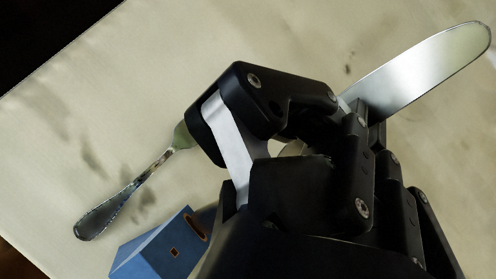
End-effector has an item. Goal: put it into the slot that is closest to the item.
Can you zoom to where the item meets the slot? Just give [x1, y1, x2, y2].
[150, 179, 250, 279]
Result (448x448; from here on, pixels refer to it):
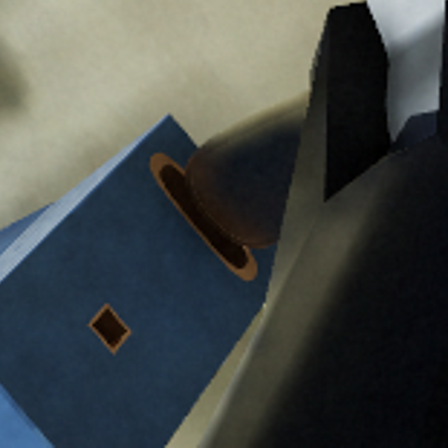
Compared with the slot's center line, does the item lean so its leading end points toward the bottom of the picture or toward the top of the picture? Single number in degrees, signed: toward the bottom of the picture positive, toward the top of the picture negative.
-0.8
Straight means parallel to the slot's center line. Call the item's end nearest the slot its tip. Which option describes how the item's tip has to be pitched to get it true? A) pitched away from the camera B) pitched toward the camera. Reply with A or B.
B
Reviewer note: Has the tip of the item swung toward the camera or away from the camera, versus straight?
The tip has swung 22.0° away from the camera.
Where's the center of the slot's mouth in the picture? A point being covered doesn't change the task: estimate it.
(203,216)
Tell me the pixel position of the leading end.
(212,213)
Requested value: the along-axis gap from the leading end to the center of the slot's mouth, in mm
2.3 mm
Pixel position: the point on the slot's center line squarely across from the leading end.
(211,210)
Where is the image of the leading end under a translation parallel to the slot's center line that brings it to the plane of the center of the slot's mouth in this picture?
(204,219)
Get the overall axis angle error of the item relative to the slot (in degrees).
22.1°
